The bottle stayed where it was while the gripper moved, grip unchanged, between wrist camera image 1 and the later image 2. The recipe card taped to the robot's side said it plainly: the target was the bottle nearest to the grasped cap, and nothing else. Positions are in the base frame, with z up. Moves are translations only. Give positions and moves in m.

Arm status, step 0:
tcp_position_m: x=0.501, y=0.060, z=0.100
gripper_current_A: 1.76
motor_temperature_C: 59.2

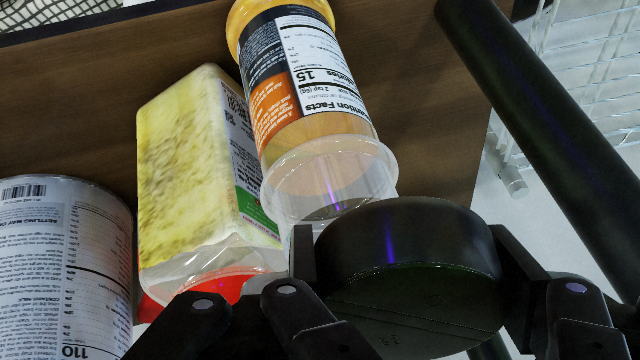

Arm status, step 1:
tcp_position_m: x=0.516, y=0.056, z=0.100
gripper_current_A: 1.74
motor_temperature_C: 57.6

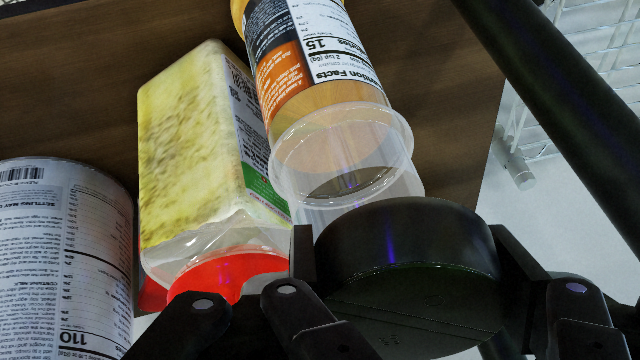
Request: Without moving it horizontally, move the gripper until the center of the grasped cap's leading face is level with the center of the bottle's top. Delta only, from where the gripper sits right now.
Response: x=0.000, y=0.000, z=-0.042
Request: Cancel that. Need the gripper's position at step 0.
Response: x=0.501, y=0.060, z=0.100
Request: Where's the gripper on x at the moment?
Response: 0.516
